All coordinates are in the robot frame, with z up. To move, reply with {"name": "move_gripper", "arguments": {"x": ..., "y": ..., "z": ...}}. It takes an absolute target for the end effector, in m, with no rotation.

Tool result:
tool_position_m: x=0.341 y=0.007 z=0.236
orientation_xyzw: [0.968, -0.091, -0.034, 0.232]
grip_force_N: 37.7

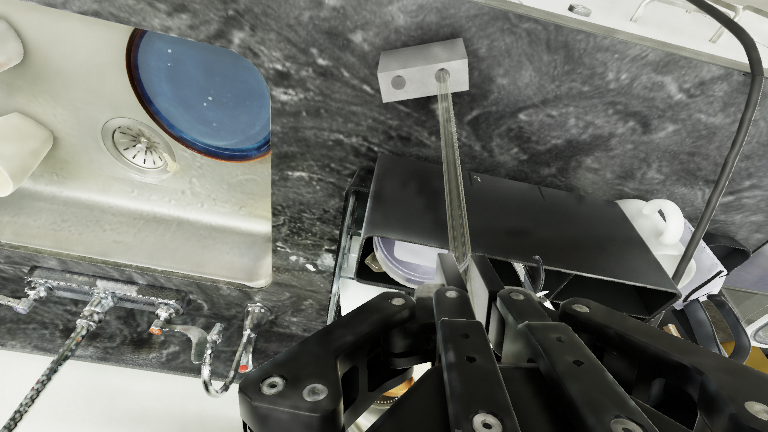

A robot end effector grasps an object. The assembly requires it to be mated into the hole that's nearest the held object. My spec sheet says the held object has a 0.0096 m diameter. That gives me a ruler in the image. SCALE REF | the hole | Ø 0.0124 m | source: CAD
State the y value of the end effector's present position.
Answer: 0.007 m
